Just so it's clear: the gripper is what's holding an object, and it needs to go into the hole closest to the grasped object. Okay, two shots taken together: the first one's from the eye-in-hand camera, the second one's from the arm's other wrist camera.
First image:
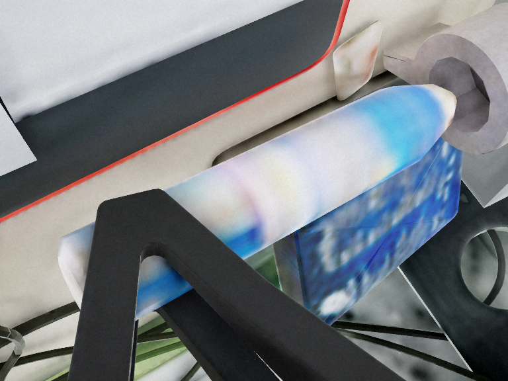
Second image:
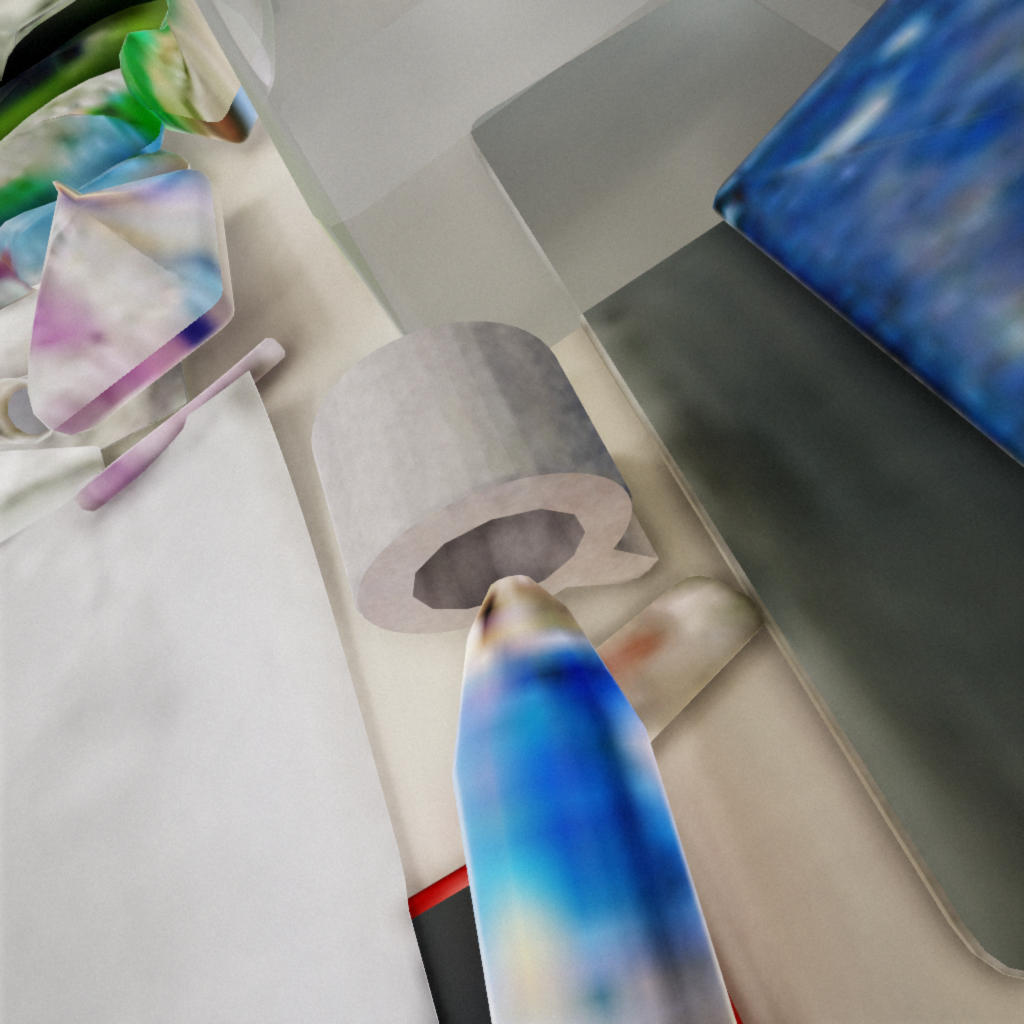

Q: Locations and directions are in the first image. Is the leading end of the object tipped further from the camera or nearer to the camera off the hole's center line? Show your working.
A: Leading end at [448, 99]
50 mm back along its center line: [329, 161]
If it were straight, that would be at [318, 168]
The difference has a component of 11.1 px nearer to the camera
At about 1.53 px/mm, that's 11.1 / 1.53 = 7.3 mm
Its back end leans asin(7.3 / 50) = 8° that way, so its leading end points further from the camera
Answer: further
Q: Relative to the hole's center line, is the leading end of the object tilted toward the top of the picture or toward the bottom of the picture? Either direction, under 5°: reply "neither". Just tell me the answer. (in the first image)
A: neither
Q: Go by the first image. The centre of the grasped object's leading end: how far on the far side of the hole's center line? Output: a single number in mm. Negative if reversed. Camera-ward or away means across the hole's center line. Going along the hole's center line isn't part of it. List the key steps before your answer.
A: The first image: leading end at [448, 99], hole at [457, 95]
The second image: leading end at [510, 585], hole at [500, 563]
Let g be the gap along the axis, d the offset away from the first image's camera, and s the offset downward in the first image
s ≈ -0.1 mm
In the first image it looks 2.9 mm out along the axis: 0.78 g + 0.63 d = 2.9
In the second image it looks 0.2 mm across the axis (right is positive): 0.99 d + 0.11 s = 0.2
Solving: g = 3.5 mm, d = 0.2 mm
Answer: 0.2
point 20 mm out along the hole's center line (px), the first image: [408, 121]
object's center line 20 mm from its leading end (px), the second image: [544, 731]
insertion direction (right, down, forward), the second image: [-0.35, -0.80, 0.48]
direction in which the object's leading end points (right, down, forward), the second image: [-0.21, -0.85, 0.49]
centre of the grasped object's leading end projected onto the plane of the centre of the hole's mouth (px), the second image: [501, 563]
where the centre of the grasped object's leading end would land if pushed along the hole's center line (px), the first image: [456, 95]
